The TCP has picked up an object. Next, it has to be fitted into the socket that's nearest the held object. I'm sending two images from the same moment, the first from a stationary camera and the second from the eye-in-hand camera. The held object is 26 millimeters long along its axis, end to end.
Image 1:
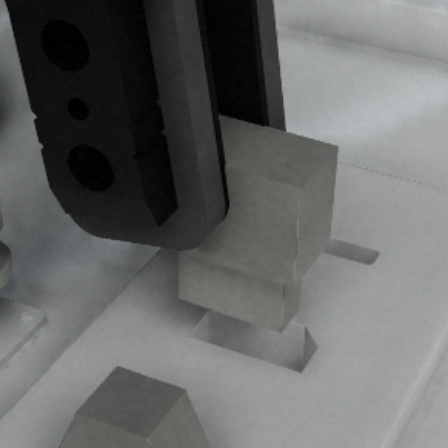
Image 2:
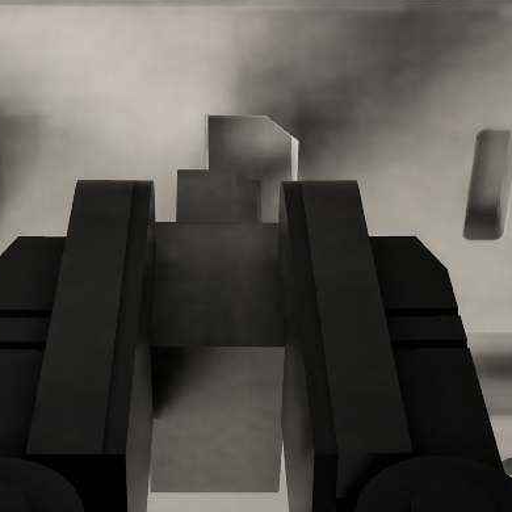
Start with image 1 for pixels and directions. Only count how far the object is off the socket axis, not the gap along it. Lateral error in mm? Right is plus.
-3 mm
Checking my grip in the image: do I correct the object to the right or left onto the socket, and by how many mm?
Right, 3 mm
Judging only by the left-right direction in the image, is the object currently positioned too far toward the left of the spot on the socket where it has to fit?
Yes
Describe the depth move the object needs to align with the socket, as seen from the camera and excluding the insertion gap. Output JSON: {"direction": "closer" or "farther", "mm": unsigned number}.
{"direction": "farther", "mm": 3}
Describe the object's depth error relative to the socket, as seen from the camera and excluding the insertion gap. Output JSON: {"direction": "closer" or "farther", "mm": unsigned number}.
{"direction": "closer", "mm": 3}
